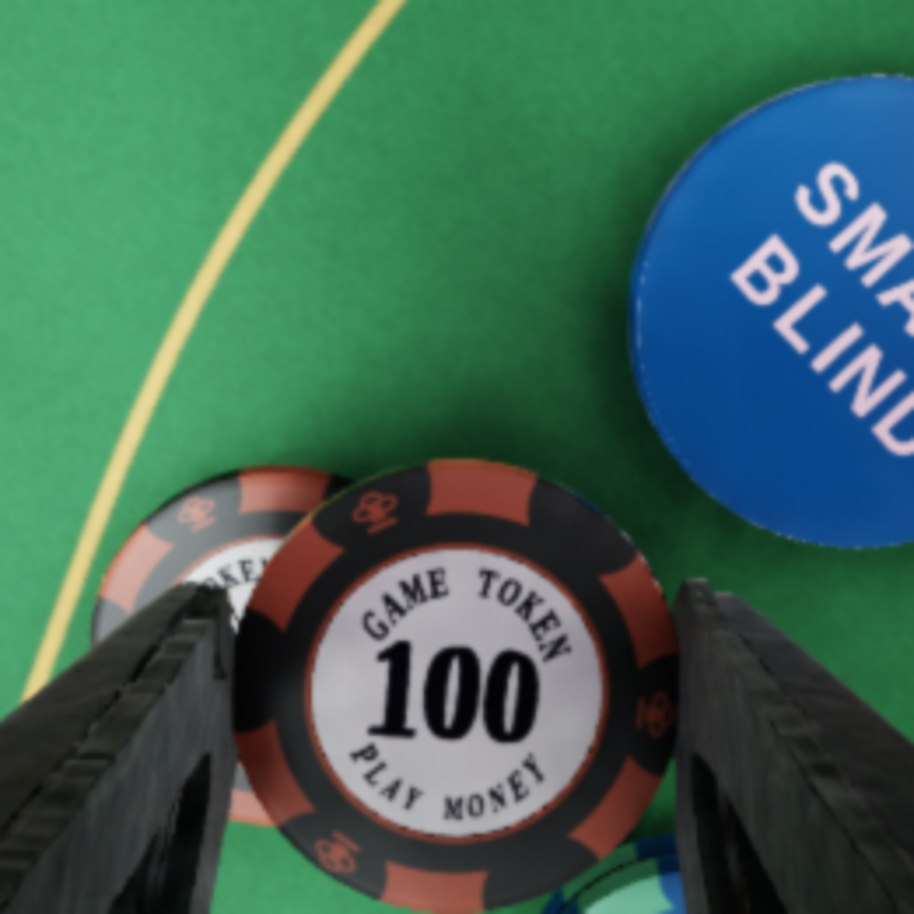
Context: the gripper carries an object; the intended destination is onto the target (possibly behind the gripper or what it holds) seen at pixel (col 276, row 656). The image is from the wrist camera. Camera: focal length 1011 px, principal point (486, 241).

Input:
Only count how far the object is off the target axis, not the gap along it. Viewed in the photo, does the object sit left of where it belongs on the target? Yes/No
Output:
No
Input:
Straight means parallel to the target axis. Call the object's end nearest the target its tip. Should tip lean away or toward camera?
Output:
toward
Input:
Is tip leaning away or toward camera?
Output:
away
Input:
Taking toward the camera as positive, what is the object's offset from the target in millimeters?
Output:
10 mm
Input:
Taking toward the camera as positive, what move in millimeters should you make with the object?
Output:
-10 mm
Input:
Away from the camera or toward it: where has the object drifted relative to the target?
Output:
Toward it
